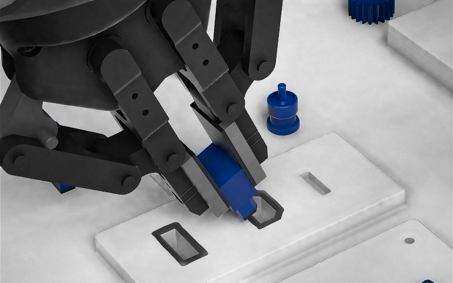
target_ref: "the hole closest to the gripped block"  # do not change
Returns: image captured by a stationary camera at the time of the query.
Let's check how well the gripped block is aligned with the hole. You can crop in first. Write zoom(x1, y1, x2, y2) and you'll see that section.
zoom(160, 110, 320, 270)
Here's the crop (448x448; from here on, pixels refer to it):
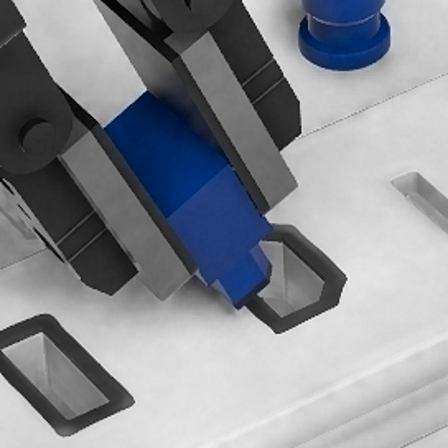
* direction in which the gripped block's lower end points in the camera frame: [0.38, 0.59, 0.71]
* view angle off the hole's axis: 51 degrees
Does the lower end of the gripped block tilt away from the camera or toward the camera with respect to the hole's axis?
away
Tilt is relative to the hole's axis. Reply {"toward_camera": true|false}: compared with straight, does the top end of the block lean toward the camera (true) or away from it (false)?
{"toward_camera": true}
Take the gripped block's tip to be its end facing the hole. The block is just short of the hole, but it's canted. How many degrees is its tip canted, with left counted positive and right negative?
-20°
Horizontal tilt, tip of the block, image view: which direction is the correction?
Left
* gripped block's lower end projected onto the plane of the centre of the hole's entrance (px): (228, 290)
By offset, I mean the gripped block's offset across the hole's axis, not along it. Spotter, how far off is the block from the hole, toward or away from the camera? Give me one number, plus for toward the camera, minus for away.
+4 mm
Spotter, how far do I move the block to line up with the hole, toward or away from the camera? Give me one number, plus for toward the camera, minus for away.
-4 mm
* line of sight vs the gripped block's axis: 43 degrees
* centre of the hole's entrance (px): (275, 271)
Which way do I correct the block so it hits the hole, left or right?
right
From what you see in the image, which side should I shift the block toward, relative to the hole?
The right
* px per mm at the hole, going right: 7.0
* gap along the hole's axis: 5 mm
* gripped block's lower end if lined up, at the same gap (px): (273, 243)
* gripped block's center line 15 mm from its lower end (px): (187, 201)
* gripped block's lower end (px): (227, 262)
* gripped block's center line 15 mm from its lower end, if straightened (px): (222, 179)
